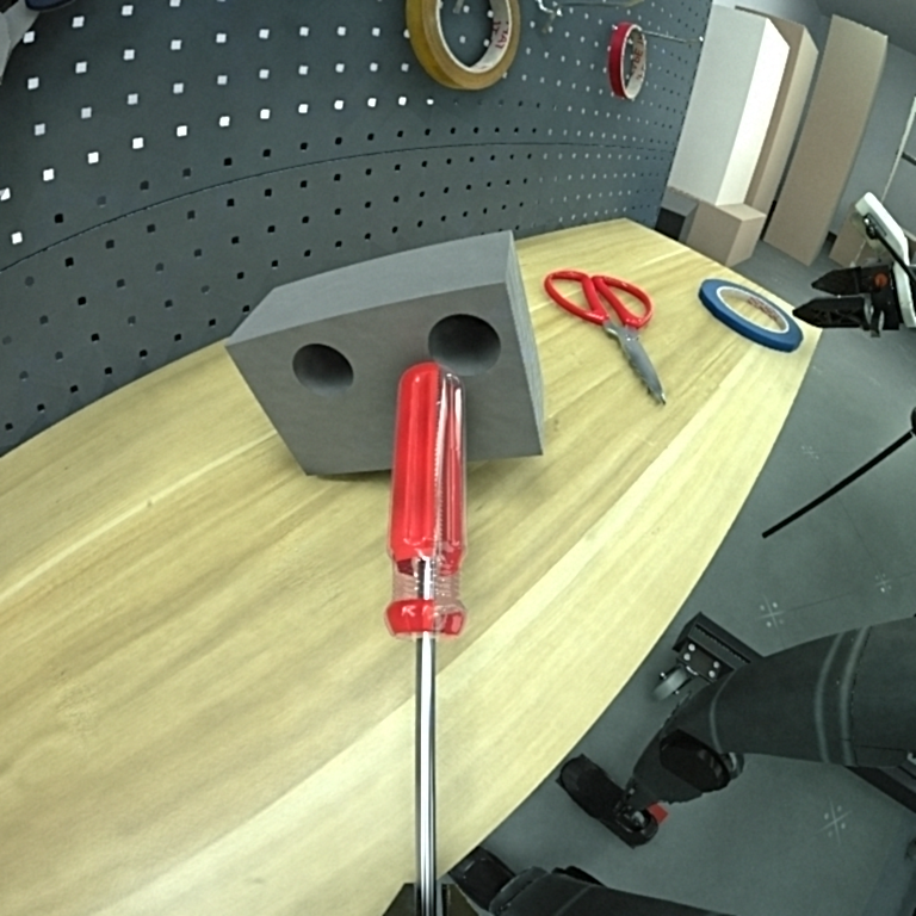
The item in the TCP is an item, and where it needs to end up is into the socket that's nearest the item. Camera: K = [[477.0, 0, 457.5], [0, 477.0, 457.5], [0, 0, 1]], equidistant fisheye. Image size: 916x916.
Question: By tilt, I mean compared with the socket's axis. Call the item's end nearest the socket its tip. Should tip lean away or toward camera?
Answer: away

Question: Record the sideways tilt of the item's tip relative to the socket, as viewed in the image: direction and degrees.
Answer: Left, 10.6°

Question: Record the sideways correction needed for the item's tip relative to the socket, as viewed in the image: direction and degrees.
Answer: Right, 10.6°

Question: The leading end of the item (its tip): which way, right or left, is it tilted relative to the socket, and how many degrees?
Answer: Left, 10.6°

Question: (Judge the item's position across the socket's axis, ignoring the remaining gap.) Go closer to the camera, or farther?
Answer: Closer.

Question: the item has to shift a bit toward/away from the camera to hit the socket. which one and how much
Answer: toward, 14.5 mm

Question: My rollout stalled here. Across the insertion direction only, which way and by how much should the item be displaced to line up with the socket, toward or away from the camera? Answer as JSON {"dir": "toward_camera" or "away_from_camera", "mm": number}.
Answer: {"dir": "toward_camera", "mm": 14.5}

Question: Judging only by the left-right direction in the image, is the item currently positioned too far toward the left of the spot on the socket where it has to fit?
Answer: Yes

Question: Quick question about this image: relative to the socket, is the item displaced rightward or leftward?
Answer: It's displaced leftward.

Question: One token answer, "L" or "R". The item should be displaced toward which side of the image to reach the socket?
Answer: R
